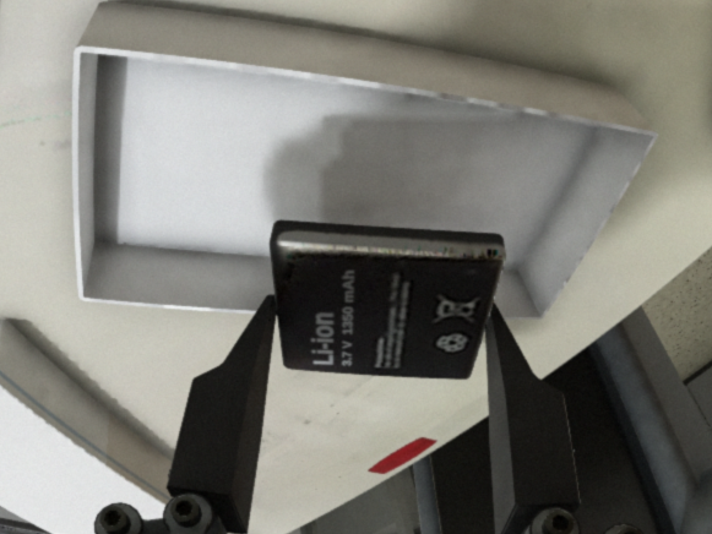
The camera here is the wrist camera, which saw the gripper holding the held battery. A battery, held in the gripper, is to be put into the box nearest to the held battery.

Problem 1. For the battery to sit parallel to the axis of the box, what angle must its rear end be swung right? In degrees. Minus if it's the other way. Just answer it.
13
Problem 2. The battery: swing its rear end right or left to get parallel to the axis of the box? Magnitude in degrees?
right, 13°
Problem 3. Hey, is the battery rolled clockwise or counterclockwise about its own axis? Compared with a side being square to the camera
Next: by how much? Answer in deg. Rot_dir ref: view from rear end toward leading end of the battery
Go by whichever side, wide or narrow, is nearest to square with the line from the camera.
clockwise, 2°
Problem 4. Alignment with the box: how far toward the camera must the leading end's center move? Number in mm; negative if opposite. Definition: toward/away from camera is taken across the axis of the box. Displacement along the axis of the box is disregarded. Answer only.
5.2
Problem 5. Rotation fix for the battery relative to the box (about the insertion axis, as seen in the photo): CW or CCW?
CW
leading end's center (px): (383, 298)
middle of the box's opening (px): (369, 219)
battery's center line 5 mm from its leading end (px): (382, 313)
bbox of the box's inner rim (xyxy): [76, 47, 654, 317]
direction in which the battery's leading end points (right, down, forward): [0.04, -0.64, 0.77]
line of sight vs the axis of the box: 44°
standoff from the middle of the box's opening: 24.0 mm
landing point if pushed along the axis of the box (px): (365, 234)
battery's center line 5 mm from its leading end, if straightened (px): (387, 313)
